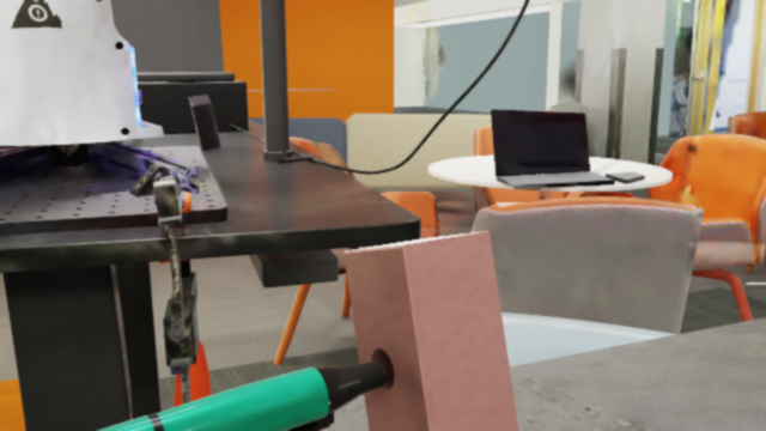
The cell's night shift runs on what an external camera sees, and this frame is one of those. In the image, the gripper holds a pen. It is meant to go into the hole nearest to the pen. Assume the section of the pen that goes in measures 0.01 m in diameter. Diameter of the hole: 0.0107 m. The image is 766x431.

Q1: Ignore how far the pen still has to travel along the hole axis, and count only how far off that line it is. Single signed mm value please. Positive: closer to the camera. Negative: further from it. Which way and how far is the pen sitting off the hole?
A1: 8
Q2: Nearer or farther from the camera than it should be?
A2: nearer
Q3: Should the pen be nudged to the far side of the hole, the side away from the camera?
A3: Yes
